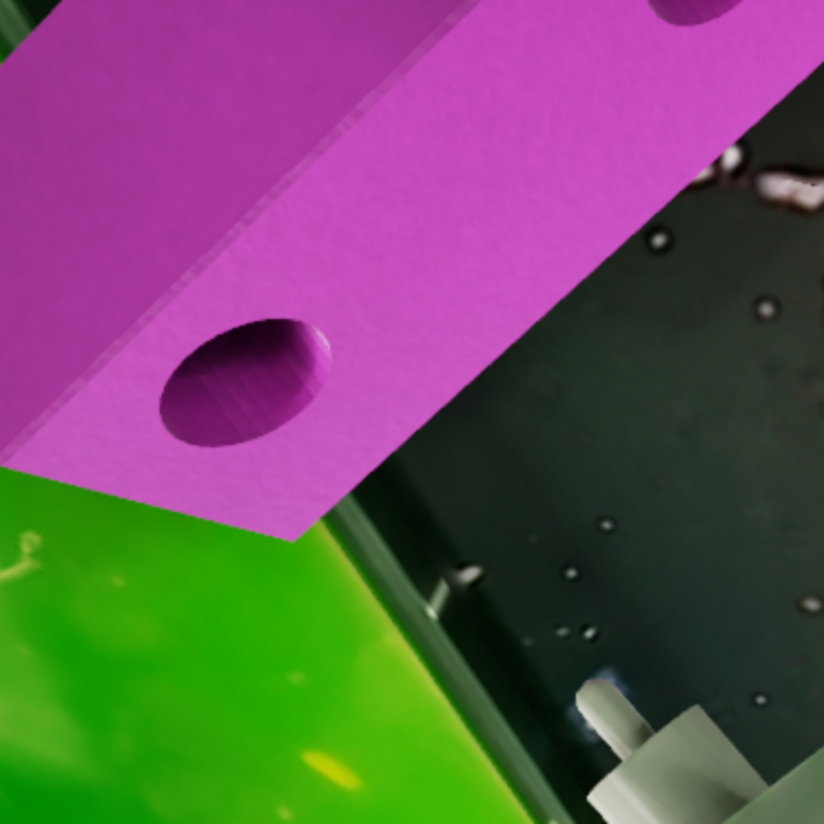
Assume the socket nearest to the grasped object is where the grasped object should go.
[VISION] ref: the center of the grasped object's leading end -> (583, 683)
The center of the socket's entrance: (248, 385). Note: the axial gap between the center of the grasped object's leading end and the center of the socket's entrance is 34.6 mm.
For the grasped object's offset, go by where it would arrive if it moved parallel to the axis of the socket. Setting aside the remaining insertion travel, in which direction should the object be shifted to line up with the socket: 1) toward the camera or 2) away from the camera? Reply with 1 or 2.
2
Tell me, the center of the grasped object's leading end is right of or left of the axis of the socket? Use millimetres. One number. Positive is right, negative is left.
7
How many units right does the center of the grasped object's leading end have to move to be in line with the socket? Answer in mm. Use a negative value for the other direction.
-7
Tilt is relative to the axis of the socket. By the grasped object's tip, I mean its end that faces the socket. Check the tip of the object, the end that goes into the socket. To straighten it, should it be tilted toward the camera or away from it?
Away from it
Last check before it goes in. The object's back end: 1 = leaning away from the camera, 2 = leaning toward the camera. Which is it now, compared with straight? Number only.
1
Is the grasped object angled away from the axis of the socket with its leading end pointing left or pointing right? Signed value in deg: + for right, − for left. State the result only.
-4
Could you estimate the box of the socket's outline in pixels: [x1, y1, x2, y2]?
[159, 318, 331, 446]
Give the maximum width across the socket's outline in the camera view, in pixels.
183
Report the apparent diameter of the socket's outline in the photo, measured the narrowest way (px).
110
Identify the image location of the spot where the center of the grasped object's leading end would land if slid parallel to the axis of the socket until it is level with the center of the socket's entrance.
(299, 299)
